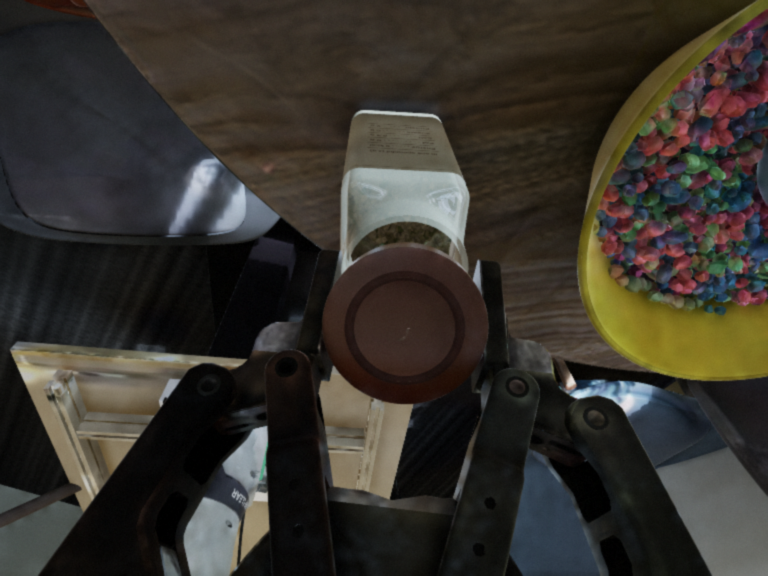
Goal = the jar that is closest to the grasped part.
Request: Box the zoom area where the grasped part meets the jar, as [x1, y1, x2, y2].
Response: [270, 140, 560, 430]
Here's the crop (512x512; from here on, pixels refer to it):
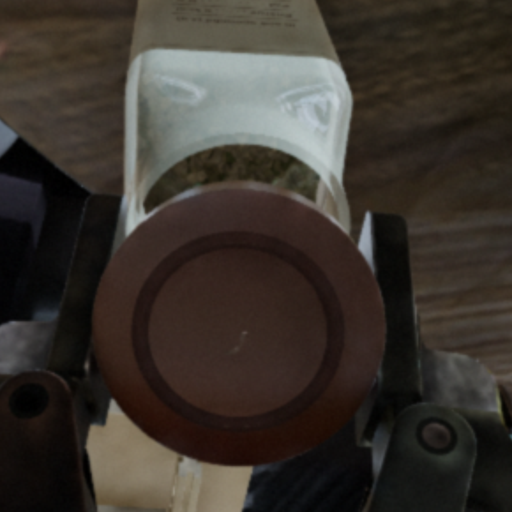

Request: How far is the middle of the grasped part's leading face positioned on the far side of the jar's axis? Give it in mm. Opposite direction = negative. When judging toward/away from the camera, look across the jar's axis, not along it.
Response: 7.9
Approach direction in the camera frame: [-0.01, -0.58, 0.81]

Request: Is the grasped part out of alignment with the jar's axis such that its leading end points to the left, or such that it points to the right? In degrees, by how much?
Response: 2 deg right
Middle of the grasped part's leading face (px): [238, 311]
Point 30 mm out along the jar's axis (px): [248, 352]
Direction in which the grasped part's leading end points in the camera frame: [0.06, -0.22, 0.97]

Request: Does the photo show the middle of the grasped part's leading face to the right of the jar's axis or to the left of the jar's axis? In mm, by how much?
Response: 1.1 mm left

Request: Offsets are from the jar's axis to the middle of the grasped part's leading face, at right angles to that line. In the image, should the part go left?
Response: No
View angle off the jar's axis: 34 deg
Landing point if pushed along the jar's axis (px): [235, 271]
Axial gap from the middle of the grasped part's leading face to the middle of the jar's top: 11.3 mm

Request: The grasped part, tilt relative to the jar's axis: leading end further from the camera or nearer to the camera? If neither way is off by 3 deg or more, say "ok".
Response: Further

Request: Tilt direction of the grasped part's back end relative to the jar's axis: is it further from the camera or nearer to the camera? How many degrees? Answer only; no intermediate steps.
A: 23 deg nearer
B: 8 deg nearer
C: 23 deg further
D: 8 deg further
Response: A
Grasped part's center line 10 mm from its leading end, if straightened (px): [241, 352]
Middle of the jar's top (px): [238, 234]
